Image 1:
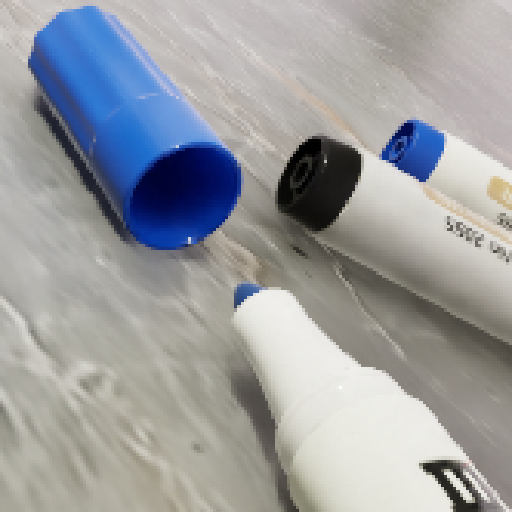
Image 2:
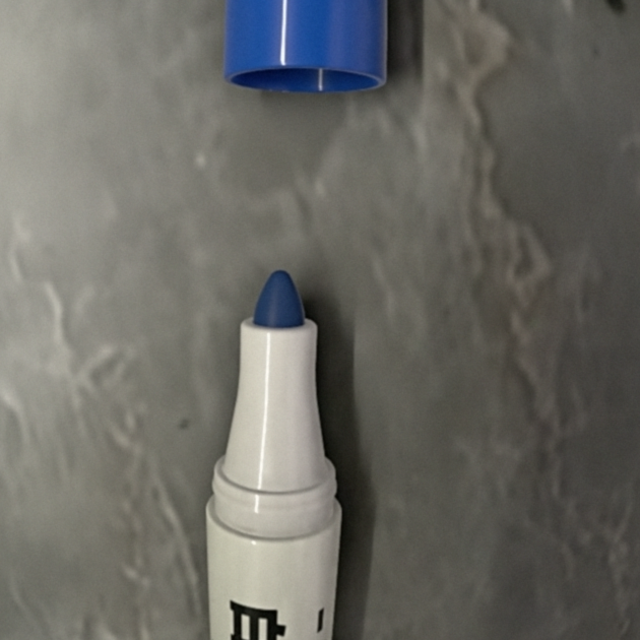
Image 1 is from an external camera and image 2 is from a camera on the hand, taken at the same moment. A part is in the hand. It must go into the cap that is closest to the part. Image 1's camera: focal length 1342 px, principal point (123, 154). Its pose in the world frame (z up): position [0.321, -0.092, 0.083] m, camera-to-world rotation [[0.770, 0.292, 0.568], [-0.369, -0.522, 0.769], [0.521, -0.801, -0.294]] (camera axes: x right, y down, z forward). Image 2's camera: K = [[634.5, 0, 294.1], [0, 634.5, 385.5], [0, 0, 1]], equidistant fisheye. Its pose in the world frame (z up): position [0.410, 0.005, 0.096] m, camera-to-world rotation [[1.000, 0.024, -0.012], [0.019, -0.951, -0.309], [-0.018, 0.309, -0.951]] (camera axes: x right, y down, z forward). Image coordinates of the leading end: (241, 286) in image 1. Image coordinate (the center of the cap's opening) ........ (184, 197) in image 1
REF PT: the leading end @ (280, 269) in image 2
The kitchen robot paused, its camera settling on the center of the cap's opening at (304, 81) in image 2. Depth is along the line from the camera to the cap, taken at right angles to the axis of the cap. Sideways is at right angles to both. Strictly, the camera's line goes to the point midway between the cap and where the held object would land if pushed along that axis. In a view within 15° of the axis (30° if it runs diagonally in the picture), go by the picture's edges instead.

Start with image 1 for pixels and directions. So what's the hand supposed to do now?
It's lined up and straight, so push it straight in.
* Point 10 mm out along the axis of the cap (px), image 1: (223, 251)
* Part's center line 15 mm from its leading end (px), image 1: (312, 386)
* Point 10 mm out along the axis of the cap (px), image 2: (302, 192)
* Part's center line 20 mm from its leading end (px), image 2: (274, 473)
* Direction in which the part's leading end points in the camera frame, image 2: [0.04, -0.95, -0.31]
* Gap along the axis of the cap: 17 mm
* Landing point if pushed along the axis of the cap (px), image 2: (283, 80)
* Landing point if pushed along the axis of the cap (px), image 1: (172, 191)

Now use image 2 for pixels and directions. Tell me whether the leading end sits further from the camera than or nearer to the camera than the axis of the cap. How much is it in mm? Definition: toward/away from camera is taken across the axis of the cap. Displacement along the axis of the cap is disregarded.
0 mm

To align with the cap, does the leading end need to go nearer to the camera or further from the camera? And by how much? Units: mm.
0 mm
